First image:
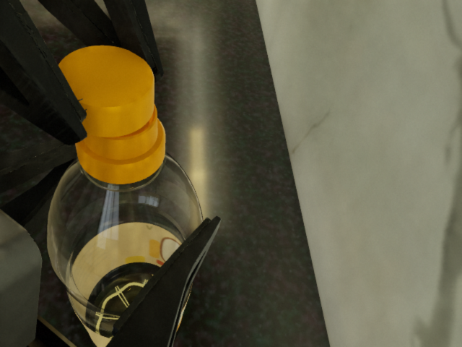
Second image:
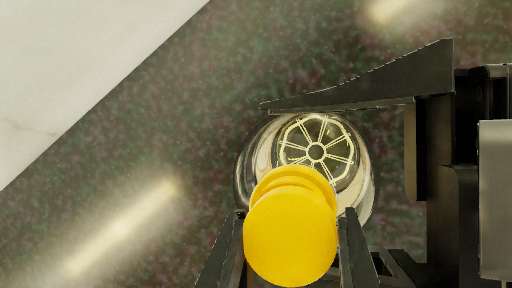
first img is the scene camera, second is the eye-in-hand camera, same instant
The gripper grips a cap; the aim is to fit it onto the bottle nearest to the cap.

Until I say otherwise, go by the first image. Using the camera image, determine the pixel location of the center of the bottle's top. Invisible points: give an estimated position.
[119, 111]
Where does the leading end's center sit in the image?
[108, 104]
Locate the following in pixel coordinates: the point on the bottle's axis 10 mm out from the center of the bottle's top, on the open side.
[117, 87]
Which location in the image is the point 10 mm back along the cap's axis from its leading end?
[106, 80]
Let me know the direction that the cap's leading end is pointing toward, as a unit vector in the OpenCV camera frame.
[-0.20, 0.57, 0.80]
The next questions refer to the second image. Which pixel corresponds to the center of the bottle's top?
[288, 218]
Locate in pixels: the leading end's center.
[291, 230]
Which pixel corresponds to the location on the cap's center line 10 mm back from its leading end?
[288, 238]
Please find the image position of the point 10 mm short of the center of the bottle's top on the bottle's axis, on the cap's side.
[285, 226]
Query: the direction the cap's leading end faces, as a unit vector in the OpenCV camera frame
[0.18, -0.04, 0.98]
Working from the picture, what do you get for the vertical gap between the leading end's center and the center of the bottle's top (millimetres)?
2
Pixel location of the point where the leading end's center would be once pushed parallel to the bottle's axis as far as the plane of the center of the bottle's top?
[292, 228]
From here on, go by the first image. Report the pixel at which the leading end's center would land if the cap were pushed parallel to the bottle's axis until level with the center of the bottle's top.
[109, 107]
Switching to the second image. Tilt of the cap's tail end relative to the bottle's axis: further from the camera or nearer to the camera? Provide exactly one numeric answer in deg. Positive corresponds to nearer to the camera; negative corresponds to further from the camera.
0.9
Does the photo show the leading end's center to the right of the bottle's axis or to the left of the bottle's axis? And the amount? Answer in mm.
2 mm right
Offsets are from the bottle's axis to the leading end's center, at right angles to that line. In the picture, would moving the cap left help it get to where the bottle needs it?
Yes
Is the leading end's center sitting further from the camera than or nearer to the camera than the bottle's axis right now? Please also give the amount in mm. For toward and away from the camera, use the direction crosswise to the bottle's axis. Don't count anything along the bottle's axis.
3 mm further
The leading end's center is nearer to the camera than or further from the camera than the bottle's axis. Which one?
further
